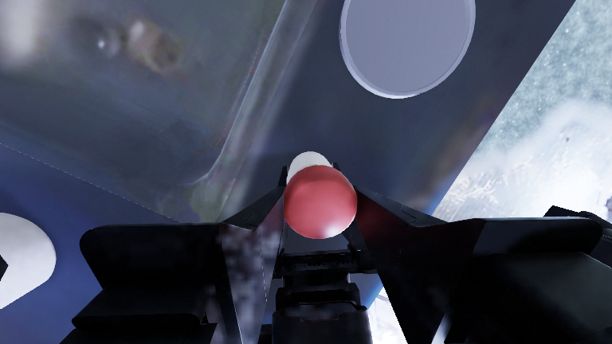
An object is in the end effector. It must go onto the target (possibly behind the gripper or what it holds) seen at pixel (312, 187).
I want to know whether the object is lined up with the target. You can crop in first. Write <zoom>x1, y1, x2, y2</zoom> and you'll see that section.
<zoom>250, 130, 370, 250</zoom>
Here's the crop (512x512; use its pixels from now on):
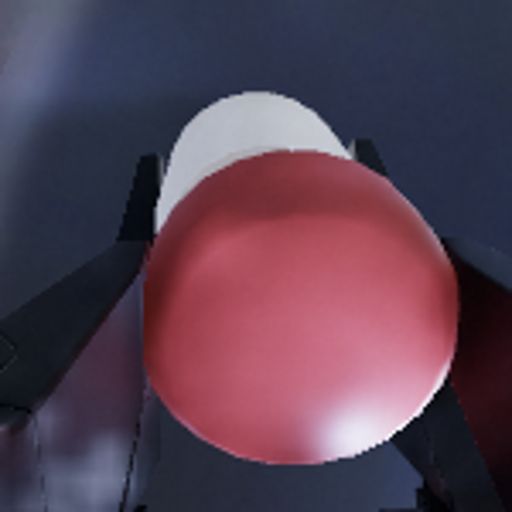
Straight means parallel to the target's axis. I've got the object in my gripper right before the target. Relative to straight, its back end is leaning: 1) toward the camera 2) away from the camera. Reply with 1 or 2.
2
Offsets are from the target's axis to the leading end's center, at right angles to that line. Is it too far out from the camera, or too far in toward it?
Too far out from the camera, 1.8 mm.
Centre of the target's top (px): (268, 247)
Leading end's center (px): (290, 289)
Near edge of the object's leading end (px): (264, 152)
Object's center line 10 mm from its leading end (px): (299, 321)
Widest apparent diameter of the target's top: 207 px
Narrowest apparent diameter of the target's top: 194 px
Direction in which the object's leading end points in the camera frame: [-0.04, -0.30, 0.95]
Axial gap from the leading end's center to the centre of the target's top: 16.8 mm
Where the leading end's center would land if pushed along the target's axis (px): (283, 255)
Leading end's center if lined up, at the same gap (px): (273, 280)
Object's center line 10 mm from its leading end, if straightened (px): (296, 314)
